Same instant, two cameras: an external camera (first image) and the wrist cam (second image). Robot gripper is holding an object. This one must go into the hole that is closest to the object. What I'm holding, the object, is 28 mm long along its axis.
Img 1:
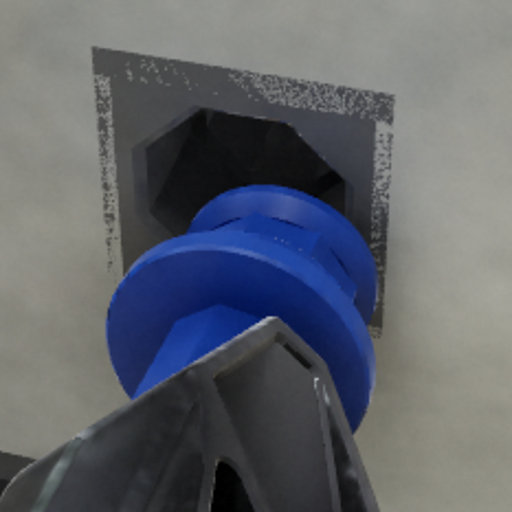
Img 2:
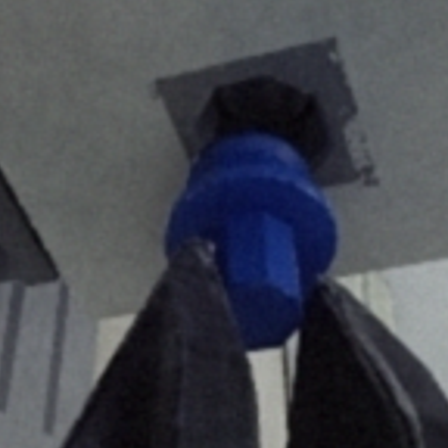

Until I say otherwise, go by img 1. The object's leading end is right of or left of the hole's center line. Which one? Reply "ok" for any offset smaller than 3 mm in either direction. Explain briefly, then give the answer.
Leading end at (286, 258), hole at (242, 203)
Gap along the axis ≈ 2.5 mm
Pushed straight in, it lands at (293, 241)
Its miss has a component of 62.1 px right
Scale that way ≈ 11.0 px/mm
Offset = 62.1 / 11.0 = 5.6 mm
Answer: Right
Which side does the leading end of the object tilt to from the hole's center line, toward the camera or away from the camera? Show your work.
If it were straight, the object would be seen about 44° from end-on
It's seen about 39° from end-on
Its back end leans 44 - 39 = 5° toward the camera, so its leading end points away from the camera
Answer: Away
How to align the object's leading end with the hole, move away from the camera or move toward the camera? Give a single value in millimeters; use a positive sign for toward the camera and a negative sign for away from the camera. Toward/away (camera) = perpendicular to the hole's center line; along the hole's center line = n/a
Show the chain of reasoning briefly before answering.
Img 1: leading end at (286, 258), hole at (242, 203)
Img 2: leading end at (247, 175), hole at (259, 135)
Let g be the gap along the axis, d the offset away from img 1's camera, and s the offset to the right in img 1
s ≈ 5.6 mm
In img 1 it looks 2.8 mm out along the axis: 0.68 g + 0.73 d - 0.02 s = 2.8
In img 2 it looks -1.4 mm across the axis (right is positive): -1.0 d + 0.06 s = -1.4
Solving: g = 2.4 mm, d = 1.7 mm
Answer: +1.7
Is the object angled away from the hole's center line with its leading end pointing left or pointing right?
Right
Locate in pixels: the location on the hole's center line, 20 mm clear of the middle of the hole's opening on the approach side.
(173, 356)
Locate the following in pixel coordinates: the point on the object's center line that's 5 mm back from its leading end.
(270, 290)
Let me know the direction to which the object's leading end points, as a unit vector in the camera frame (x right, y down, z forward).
[0.30, -0.47, 0.83]
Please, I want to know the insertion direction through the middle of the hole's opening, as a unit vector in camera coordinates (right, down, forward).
[0.28, -0.56, 0.78]
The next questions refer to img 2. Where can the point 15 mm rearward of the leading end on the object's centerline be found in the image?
(251, 243)
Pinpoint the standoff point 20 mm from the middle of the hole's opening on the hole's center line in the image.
(252, 230)
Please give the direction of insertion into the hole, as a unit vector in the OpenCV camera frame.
[0.06, -0.48, 0.88]
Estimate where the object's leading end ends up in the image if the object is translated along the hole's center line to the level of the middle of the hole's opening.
(248, 164)
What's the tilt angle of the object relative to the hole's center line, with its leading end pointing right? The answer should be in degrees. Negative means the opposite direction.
-5
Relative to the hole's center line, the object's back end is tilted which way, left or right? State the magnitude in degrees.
5 degrees right
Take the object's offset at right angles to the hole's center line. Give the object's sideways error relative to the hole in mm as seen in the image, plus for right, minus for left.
-1.3 mm
